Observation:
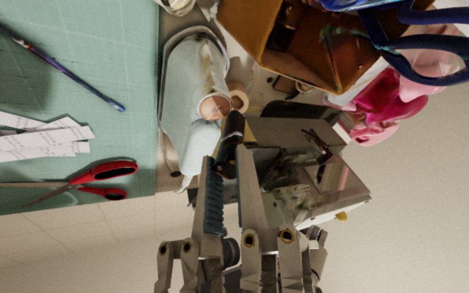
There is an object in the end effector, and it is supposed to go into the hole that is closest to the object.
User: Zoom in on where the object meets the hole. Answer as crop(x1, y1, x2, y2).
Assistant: crop(180, 70, 280, 170)
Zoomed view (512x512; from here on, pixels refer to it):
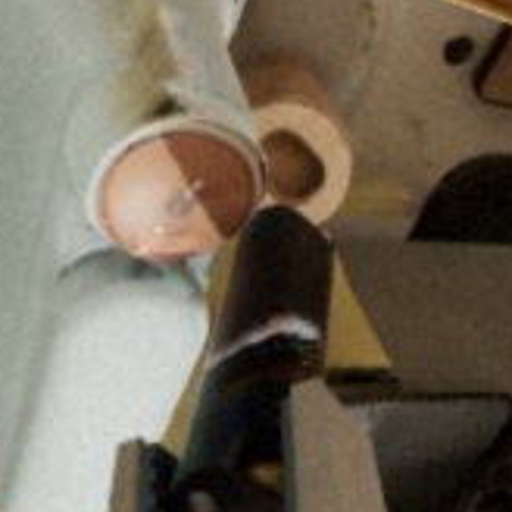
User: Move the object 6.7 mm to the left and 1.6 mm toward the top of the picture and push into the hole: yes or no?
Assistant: No. Swing the object's rear end 15° toward the top of the picture, pivoting on its leading end. Then make that move, and guide it straight in.
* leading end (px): (287, 245)
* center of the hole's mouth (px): (286, 168)
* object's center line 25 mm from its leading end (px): (275, 311)
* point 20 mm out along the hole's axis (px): (281, 181)
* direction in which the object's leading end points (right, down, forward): [0.10, -0.64, 0.76]
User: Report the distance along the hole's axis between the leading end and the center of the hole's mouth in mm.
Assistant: Hard to tell from nearly end-on: probably 72 to 100 mm. A side view would help.
